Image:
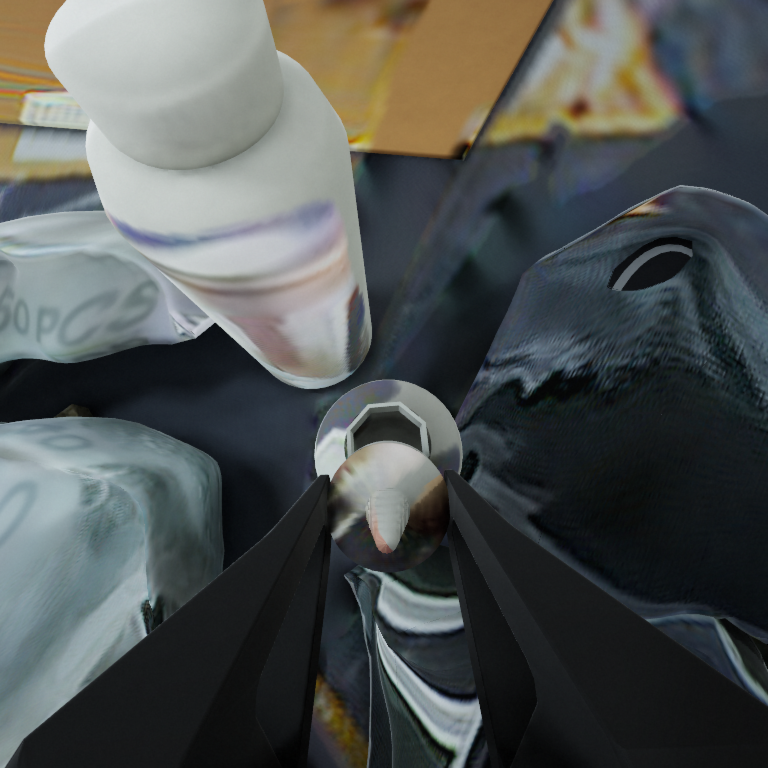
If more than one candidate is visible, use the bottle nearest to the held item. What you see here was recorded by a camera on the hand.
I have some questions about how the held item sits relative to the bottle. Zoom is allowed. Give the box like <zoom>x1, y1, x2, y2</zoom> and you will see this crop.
<zoom>230, 330, 540, 640</zoom>
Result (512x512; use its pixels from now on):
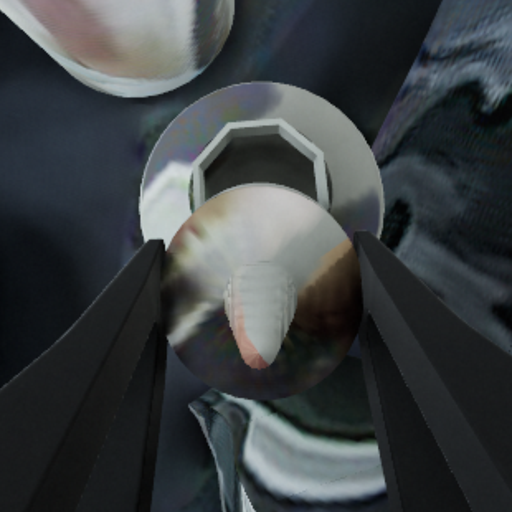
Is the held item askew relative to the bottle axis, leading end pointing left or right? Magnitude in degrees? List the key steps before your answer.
Leading end at (261,275)
30 mm back along its center line: (259,323)
If it were straight, that would be at (260,283)
The difference has a component of 0.5 px left
At about 6.68 px/mm, that's 0.5 / 6.68 = 0.1 mm
Its top leans asin(0.1 / 30) = 0° that way
So: 0°
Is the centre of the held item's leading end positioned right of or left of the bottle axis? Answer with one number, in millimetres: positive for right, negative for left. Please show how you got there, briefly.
Leading end at (261,275), bottle at (260,185)
Gap along the axis ≈ 5.4 mm
Pushed straight on, it lands at (261,274)
Its miss has a component of 0.6 px right
Scale that way ≈ 4.64 px/mm
Offset = 0.6 / 4.64 = 0.1 mm
So: 0.1
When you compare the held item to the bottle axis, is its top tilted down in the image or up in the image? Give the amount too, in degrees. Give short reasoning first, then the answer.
Leading end at (261,275)
30 mm back along its center line: (259,323)
If it were straight, that would be at (260,283)
The difference has a component of 40.8 px down in the image
At about 7.12 px/mm, that's 40.8 / 7.12 = 5.7 mm
Its top leans asin(5.7 / 30) = 11° that way, so its leading end points up in the image
So: down, 11°
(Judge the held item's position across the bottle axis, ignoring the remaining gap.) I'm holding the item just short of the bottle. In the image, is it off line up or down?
down
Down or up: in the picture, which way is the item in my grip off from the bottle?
down
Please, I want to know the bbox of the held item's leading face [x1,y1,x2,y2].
[169, 182, 353, 370]
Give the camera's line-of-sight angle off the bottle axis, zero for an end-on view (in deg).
6°
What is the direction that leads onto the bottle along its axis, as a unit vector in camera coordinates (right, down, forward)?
[0.02, 0.28, 0.96]
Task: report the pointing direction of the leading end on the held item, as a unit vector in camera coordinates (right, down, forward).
[0.02, 0.09, 1.00]
